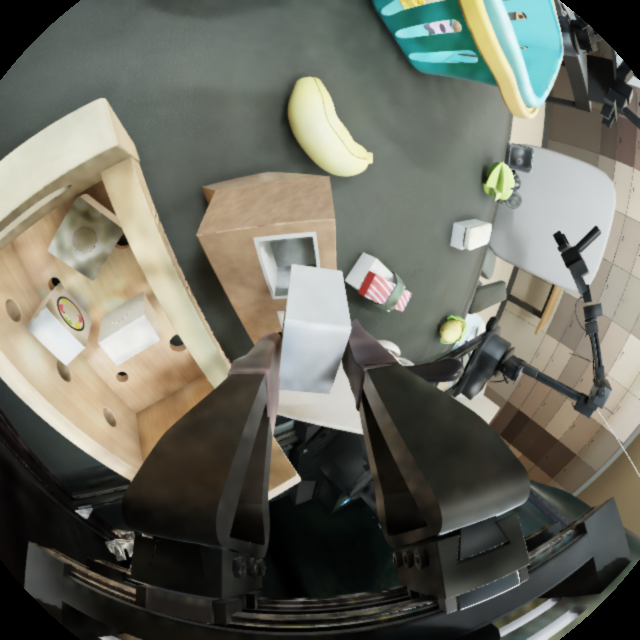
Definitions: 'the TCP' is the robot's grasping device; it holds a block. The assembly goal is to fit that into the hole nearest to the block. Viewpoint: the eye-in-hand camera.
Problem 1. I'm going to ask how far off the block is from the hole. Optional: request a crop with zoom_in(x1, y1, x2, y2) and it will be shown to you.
zoom_in(160, 180, 420, 440)
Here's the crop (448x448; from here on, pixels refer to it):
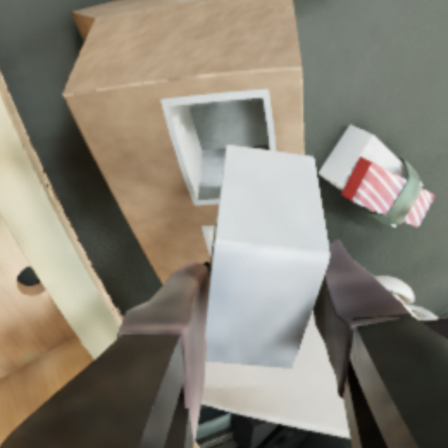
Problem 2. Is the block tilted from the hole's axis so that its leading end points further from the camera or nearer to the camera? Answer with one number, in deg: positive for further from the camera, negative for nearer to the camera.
+17
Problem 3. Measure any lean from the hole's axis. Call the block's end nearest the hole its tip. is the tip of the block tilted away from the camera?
yes
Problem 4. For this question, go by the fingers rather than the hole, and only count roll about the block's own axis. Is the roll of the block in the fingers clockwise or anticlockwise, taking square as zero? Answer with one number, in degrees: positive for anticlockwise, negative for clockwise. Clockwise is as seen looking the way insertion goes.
-10
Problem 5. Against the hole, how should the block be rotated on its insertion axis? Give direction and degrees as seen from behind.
Anticlockwise 14°
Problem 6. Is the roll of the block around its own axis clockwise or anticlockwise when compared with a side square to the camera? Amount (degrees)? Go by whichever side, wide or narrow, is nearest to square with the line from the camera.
clockwise, 8 deg
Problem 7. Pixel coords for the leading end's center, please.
(258, 208)
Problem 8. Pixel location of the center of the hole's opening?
(226, 154)
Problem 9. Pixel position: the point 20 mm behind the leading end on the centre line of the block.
(258, 260)
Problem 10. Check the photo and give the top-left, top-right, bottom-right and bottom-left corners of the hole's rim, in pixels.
(167, 106), (264, 97), (274, 194), (196, 200)
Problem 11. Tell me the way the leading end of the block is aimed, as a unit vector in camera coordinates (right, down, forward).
[-0.02, -0.65, 0.76]
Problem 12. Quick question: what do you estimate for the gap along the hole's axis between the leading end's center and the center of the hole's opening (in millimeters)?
19.4 mm
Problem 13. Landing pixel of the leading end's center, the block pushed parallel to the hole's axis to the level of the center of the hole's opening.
(257, 154)
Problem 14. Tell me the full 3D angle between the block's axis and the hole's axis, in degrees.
17 deg
